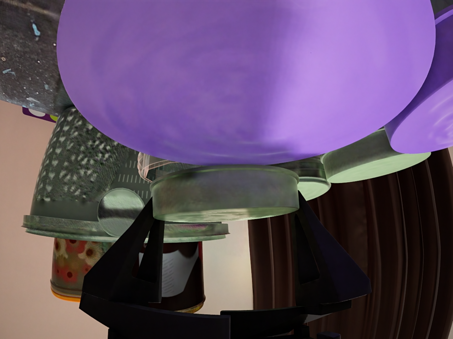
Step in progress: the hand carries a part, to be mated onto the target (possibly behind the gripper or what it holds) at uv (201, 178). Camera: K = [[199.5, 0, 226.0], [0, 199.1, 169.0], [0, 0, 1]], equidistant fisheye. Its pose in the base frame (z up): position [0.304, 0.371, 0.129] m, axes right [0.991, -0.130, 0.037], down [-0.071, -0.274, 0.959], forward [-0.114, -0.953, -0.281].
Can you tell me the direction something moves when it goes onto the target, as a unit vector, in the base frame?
[0.00, 0.00, -1.00]
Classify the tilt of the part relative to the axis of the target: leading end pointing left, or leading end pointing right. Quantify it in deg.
Left, 1 degree
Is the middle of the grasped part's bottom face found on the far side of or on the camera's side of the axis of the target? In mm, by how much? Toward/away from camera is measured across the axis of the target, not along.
Unclear from this view: somewhere between 11 mm to the camera's side and 2 mm to the far side. I'd look again from closer, or from another side.
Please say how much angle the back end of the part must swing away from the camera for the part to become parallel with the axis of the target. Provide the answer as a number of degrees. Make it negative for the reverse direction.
2
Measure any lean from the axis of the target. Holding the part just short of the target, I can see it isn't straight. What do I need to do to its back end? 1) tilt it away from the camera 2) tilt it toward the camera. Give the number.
1
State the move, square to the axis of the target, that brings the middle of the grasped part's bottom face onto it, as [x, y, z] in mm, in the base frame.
[-17.3, -5.1, 0.0]
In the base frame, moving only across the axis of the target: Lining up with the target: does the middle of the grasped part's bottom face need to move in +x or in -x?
-x
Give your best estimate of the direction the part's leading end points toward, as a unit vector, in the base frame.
[-0.03, -0.03, -1.00]
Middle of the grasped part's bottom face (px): (224, 189)
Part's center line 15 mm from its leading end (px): (226, 211)
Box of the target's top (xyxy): [139, 158, 263, 190]
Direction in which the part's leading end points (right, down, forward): [-0.06, -0.95, 0.31]
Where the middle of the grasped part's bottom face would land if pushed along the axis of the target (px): (224, 175)
